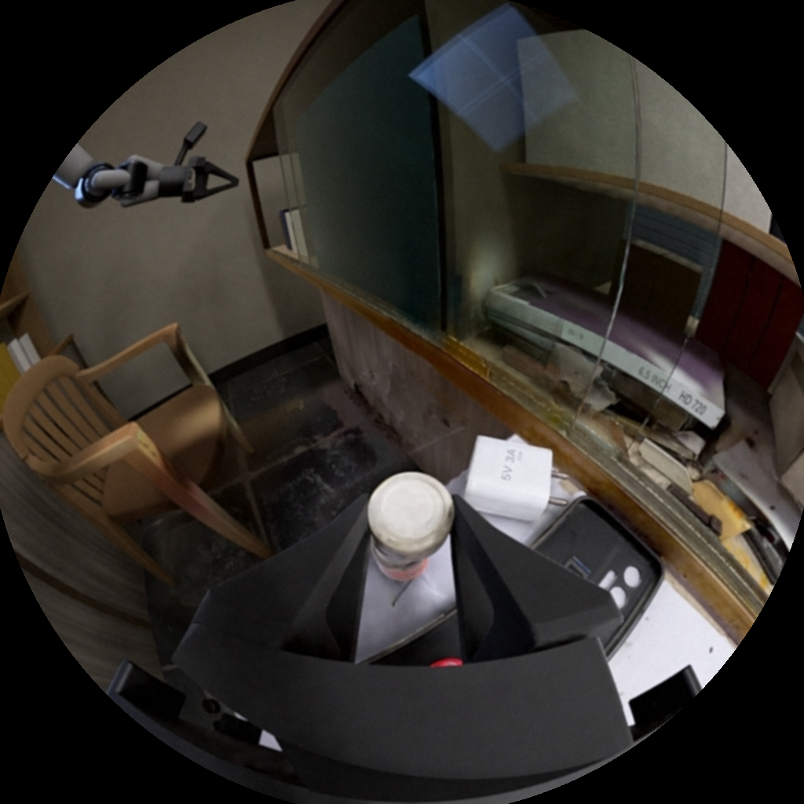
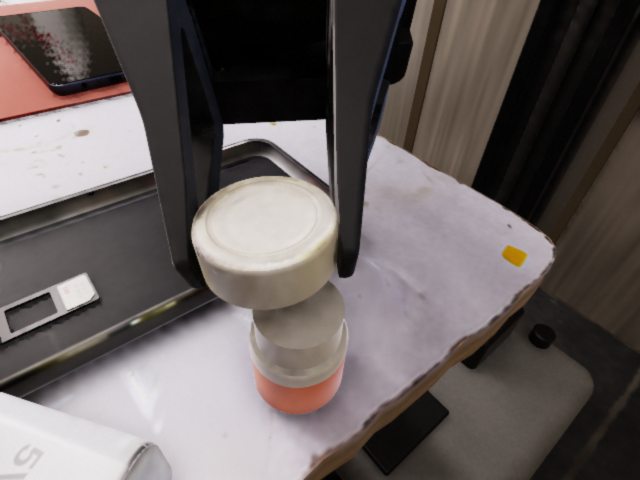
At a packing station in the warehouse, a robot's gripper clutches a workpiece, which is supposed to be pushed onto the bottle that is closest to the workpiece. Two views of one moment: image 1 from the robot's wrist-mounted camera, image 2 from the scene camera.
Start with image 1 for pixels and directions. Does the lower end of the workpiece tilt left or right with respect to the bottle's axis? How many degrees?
3° left
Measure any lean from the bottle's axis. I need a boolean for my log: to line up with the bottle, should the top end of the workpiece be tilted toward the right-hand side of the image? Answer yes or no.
no
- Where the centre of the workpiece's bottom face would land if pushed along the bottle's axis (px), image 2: (273, 299)
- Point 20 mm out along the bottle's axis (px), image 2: (299, 252)
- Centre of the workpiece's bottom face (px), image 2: (270, 255)
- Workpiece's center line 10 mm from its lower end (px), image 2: (266, 223)
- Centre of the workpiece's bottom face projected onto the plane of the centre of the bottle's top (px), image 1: (412, 537)
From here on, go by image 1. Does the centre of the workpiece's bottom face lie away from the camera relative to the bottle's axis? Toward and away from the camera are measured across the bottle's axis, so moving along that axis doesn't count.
No
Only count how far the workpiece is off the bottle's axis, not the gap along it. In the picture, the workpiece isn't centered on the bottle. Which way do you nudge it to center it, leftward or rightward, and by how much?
Leftward, 5.9 mm
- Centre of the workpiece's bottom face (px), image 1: (410, 522)
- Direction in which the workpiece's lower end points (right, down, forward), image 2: [0.01, 0.74, 0.68]
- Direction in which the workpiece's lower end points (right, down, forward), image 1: [0.03, 0.73, 0.68]
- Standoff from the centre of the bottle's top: 0.0165 m
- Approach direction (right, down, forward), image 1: [0.08, 0.74, 0.67]
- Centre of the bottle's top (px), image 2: (298, 307)
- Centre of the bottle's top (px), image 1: (397, 532)
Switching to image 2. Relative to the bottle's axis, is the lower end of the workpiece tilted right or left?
Right
